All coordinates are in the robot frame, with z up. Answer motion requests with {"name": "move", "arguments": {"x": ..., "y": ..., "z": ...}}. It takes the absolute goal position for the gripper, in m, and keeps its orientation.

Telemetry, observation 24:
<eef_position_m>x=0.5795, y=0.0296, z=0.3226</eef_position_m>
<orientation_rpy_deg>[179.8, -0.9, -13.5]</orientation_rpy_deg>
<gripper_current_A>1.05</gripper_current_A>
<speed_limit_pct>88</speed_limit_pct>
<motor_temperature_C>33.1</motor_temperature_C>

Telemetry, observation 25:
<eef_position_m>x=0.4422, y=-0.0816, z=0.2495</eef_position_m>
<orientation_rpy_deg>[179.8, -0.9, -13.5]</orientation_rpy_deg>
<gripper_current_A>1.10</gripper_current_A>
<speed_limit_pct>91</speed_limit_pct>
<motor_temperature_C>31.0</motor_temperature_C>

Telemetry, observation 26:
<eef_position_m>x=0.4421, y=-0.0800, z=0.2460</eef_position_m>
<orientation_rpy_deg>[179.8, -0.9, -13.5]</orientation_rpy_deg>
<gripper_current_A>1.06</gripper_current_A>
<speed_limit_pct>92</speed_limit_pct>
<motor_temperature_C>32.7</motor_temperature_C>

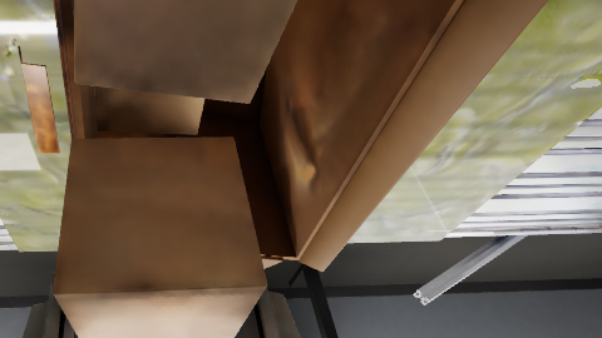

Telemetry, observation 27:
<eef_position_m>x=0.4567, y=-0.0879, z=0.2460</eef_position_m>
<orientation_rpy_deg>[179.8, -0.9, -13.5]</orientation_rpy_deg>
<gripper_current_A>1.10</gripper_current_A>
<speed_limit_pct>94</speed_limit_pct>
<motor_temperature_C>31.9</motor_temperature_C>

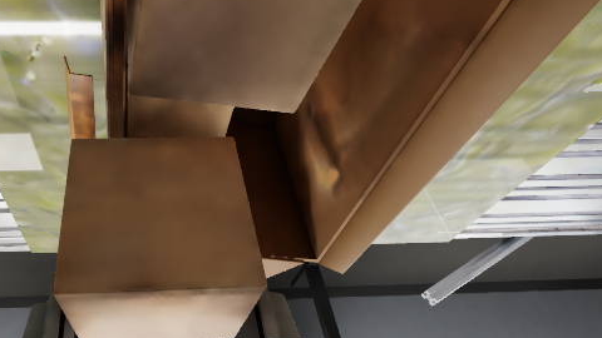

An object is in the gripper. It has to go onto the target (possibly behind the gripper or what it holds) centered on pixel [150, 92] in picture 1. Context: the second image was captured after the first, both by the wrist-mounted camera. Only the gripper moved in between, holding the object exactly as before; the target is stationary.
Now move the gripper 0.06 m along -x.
{"name": "move", "arguments": {"x": 0.3967, "y": -0.0879, "z": 0.2460}}
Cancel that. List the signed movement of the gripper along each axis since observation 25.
x=0.0145, y=-0.0063, z=-0.0035
